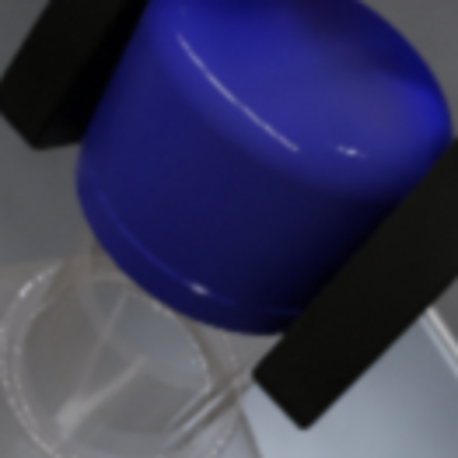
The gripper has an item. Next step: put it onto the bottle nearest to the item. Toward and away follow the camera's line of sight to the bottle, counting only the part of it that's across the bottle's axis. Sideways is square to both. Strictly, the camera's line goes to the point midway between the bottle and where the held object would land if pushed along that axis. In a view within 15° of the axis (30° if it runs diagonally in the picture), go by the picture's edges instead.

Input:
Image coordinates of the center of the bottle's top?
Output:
x=188, y=280
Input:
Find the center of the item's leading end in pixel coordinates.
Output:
x=219, y=208
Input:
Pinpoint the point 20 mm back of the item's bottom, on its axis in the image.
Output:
x=311, y=63
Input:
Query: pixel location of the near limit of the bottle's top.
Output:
x=127, y=363
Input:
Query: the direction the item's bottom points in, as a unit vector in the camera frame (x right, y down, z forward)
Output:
[-0.30, 0.65, 0.69]
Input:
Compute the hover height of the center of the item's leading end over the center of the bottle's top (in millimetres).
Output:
6.8 mm
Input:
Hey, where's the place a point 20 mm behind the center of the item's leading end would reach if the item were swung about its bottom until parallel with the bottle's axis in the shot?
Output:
x=309, y=77
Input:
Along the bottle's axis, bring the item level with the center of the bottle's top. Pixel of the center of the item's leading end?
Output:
x=194, y=243
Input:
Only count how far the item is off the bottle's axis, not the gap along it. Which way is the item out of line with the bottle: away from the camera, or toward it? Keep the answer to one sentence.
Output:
It is out of line away from the camera.
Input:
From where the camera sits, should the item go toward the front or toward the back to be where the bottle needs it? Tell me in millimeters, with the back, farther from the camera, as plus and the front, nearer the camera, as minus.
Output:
-4.6 mm
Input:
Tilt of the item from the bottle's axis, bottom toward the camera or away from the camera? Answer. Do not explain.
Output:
Toward
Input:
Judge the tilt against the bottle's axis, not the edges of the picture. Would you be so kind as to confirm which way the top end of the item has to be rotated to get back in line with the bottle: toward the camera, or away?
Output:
Toward
